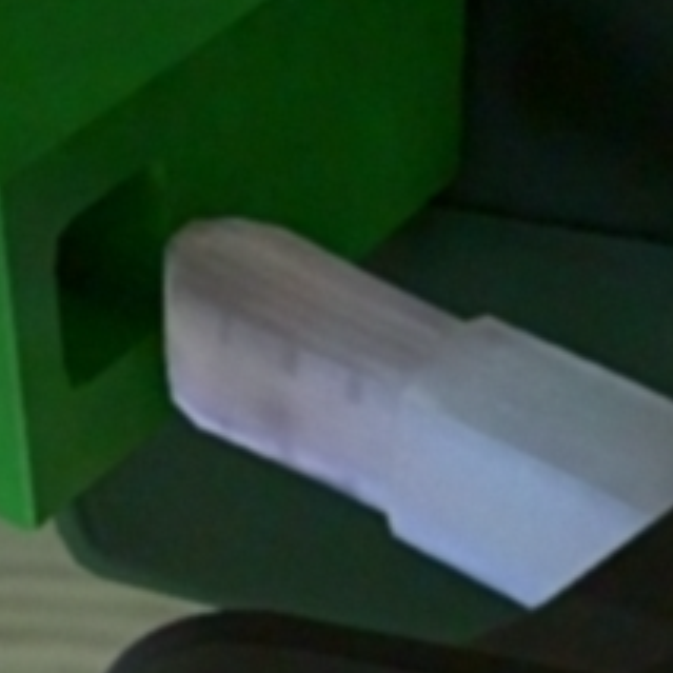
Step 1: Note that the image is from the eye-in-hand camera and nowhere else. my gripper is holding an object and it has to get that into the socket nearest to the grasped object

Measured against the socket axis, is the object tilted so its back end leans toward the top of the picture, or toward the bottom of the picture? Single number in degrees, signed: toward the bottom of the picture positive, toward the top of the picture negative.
0

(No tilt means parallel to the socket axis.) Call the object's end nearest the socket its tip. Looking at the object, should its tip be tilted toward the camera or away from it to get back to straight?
away
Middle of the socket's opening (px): (116, 275)
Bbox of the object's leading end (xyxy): [148, 200, 215, 395]
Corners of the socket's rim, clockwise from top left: (50, 233), (166, 149), (175, 314), (66, 401)
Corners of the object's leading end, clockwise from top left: (148, 253), (214, 200), (215, 341), (151, 395)
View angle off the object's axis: 63 deg
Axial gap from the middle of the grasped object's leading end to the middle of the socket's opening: 5.4 mm
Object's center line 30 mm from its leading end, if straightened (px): (544, 475)
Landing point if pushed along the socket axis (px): (120, 268)
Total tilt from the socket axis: 2 deg
